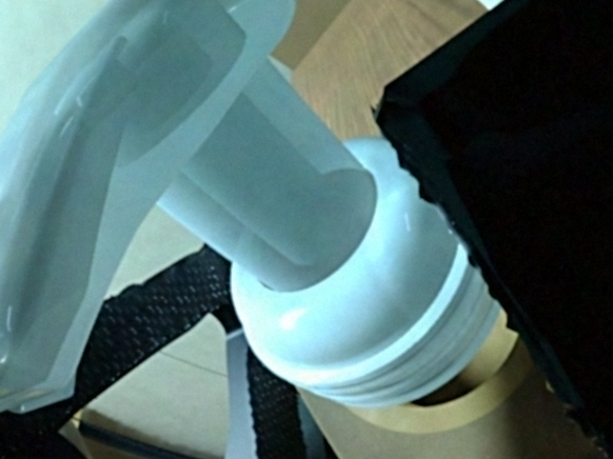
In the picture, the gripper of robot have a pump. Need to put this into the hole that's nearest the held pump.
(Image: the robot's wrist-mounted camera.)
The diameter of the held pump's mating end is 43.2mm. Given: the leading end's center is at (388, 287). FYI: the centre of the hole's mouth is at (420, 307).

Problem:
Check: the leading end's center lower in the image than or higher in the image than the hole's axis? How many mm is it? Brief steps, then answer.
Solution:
Leading end at (388, 287), hole at (420, 307)
Gap along the axis ≈ 23.5 mm
Pushed straight in, it lands at (431, 315)
Its miss has a component of 9.7 px toward the bottom of the picture
Scale that way ≈ 4.37 px/mm
Offset = 9.7 / 4.37 = 2.2 mm
Answer: 2.2 mm lower
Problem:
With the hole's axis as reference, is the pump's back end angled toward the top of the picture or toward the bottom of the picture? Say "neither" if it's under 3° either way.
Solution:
up
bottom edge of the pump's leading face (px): (379, 408)
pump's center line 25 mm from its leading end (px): (296, 210)
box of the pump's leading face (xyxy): [290, 185, 509, 408]
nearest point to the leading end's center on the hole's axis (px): (375, 277)
